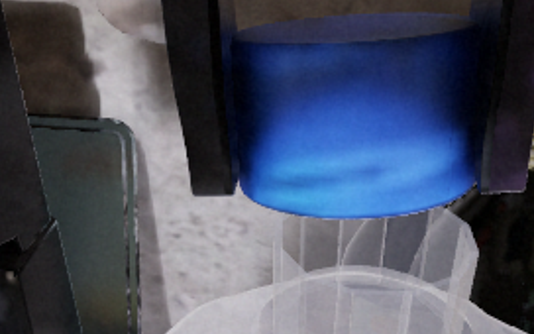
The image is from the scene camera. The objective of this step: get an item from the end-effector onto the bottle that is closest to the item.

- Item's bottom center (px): (355,180)
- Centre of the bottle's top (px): (373,236)
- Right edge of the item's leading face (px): (476,178)
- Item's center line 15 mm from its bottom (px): (354,95)
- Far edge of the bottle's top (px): (376,188)
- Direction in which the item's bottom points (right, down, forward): [0.07, 0.89, 0.45]
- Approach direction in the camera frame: [0.00, 0.80, 0.60]
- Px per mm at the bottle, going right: 5.7
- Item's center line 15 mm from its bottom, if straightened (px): (362,100)
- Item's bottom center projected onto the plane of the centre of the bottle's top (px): (352,215)
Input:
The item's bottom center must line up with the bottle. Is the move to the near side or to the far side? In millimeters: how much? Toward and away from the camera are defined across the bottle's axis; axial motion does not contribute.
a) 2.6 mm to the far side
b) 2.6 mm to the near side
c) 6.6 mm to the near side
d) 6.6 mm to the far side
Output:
c
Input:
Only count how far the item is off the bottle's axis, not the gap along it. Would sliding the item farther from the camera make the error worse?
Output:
Yes
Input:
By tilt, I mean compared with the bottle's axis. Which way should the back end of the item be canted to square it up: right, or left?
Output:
It should be canted right.
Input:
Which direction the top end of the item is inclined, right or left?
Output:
It is inclined to the left.
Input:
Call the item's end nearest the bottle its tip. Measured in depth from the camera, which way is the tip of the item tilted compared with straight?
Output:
Toward the camera
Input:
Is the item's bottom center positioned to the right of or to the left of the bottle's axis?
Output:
Left
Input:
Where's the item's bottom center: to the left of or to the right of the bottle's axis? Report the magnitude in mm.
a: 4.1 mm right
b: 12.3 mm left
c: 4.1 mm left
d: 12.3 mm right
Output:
c
